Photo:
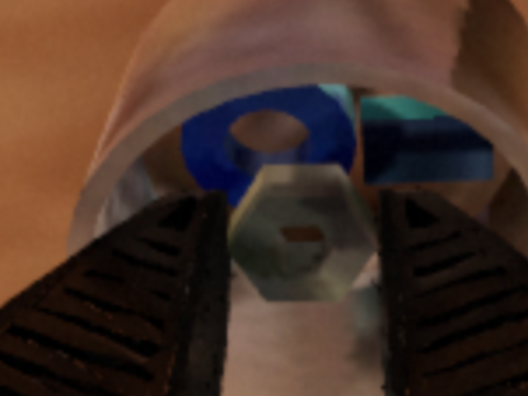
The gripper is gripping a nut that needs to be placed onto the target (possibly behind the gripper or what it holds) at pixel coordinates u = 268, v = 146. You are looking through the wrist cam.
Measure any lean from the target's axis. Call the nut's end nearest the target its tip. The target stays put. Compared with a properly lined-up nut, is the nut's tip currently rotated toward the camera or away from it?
The tip is rotated 5° away from the camera.
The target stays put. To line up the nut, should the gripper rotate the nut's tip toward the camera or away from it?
Rotate the tip 5° toward the camera.
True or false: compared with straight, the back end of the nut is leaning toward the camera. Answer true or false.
true
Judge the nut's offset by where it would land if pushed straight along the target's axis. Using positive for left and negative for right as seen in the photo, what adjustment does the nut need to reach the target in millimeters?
+3 mm
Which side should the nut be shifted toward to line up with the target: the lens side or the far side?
the lens side
